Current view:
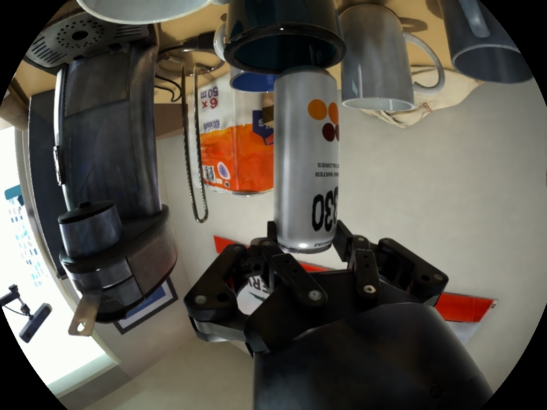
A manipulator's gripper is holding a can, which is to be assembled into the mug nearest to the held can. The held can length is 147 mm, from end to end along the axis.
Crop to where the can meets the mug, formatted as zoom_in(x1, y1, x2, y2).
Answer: zoom_in(150, 0, 450, 300)
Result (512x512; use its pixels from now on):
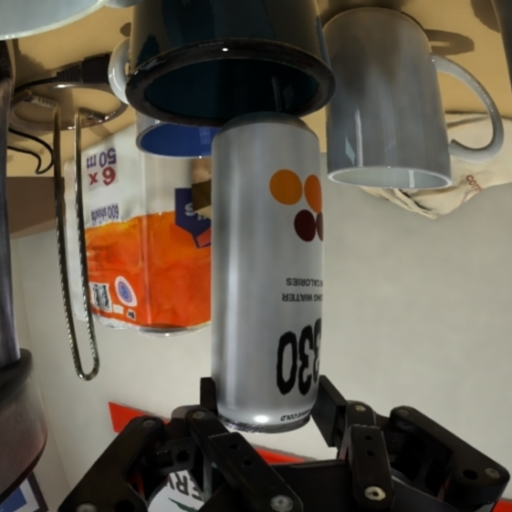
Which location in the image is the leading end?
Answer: x=264, y=131
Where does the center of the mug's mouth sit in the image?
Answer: x=230, y=97
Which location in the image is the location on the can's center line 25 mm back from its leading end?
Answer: x=267, y=175
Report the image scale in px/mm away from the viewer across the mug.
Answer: 0.7
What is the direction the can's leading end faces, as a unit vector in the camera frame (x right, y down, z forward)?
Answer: [-0.01, -0.99, -0.16]
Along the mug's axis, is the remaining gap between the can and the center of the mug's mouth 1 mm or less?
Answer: no
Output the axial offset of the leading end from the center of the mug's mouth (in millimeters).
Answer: 18
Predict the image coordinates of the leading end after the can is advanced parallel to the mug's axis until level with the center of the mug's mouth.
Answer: x=262, y=101
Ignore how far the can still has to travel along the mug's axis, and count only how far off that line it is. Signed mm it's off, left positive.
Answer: -16 mm
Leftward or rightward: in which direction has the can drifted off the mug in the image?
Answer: Rightward
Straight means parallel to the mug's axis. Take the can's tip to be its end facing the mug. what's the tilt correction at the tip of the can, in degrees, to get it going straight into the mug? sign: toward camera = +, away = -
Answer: +9°
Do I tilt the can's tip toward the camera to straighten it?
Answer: Yes.
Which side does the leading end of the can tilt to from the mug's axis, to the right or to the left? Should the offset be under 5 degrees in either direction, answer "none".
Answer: none
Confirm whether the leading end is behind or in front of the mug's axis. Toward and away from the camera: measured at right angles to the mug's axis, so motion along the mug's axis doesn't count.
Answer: behind
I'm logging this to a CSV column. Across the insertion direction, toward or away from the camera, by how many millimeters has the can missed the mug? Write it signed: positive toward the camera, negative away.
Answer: -8
